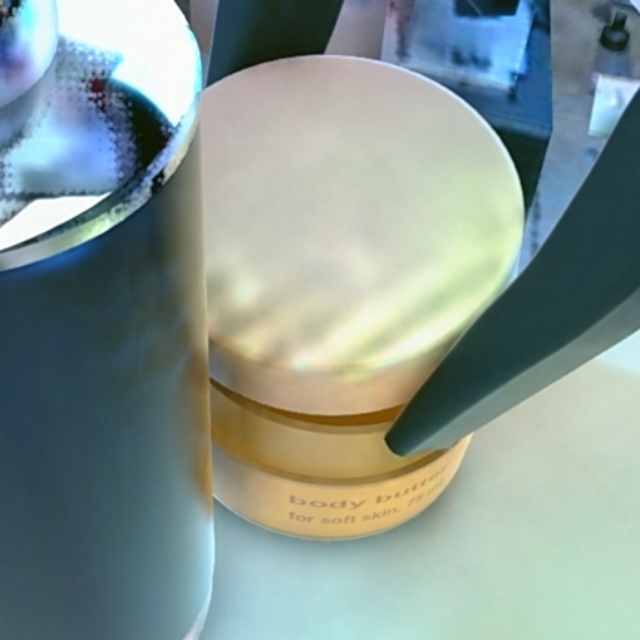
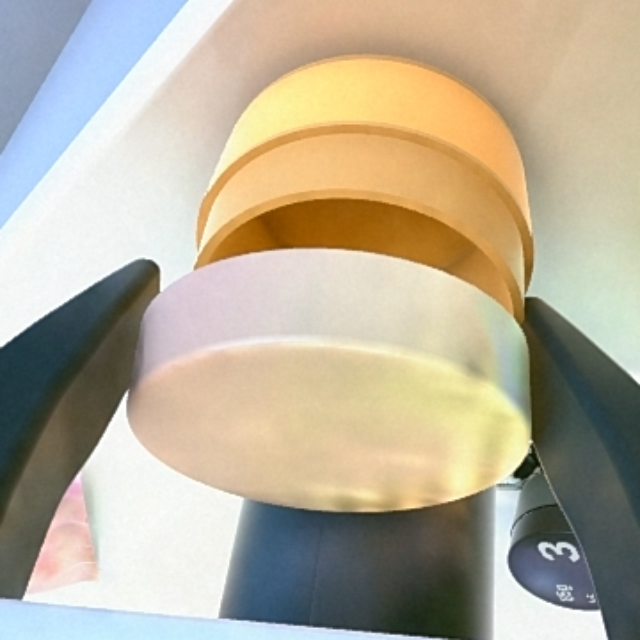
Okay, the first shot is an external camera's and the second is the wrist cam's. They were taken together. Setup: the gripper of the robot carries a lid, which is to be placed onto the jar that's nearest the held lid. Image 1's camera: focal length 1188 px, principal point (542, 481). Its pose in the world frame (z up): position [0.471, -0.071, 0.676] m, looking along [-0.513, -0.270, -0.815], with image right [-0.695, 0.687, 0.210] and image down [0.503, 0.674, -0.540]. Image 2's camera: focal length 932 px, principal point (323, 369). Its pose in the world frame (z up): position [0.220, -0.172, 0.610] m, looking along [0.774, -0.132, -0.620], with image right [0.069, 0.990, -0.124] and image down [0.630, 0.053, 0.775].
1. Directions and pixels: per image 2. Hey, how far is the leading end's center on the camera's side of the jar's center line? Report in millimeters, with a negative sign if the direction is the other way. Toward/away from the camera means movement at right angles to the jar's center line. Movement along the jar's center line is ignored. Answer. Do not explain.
1
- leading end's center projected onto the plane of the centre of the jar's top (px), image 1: (332, 294)

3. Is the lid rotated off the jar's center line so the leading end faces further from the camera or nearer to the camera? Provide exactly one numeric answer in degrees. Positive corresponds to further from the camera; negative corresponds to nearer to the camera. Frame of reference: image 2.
-10

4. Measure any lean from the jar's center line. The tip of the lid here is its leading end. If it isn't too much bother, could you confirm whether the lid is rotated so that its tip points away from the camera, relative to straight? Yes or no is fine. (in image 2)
No
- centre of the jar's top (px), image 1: (337, 304)
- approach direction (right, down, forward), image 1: [-0.21, 0.54, 0.81]
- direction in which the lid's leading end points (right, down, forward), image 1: [-0.11, 0.41, 0.90]
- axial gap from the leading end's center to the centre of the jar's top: 12 mm
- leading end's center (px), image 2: (332, 360)
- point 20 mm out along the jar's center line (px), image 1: (344, 235)
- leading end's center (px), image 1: (336, 254)
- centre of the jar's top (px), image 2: (354, 318)
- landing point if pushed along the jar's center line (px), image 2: (339, 314)
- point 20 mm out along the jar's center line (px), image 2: (342, 399)
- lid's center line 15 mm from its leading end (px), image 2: (327, 432)
